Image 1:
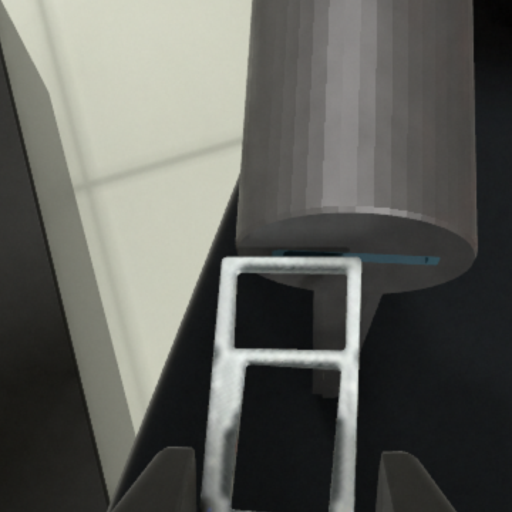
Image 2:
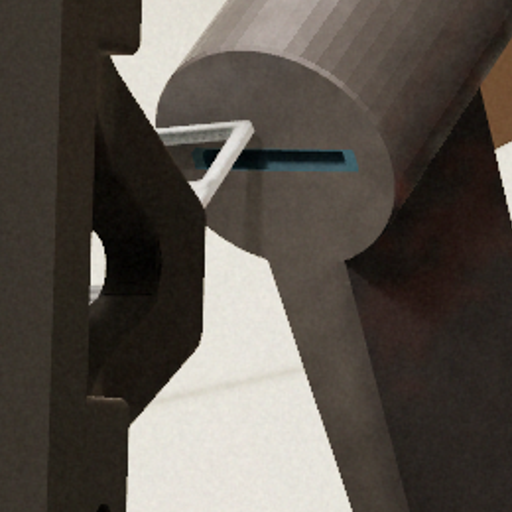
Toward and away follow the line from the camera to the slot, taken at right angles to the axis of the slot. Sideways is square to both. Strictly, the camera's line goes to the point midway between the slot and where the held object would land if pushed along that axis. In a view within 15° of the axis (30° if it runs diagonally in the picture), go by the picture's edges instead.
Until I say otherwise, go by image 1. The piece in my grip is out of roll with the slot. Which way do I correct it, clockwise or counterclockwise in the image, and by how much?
Clockwise, by 6°.
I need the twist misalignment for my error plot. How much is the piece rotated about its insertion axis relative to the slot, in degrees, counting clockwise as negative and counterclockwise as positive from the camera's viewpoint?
6°
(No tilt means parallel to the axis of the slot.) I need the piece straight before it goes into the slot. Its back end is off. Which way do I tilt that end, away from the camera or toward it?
Toward the camera.
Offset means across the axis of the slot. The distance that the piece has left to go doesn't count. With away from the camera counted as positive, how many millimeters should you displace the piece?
5.2 mm
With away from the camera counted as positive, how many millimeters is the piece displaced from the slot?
-5.2 mm
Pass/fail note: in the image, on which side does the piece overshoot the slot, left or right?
Left
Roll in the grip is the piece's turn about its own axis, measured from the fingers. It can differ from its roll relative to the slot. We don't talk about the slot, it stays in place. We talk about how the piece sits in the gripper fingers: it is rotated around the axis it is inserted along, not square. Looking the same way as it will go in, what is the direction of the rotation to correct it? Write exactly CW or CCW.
CW
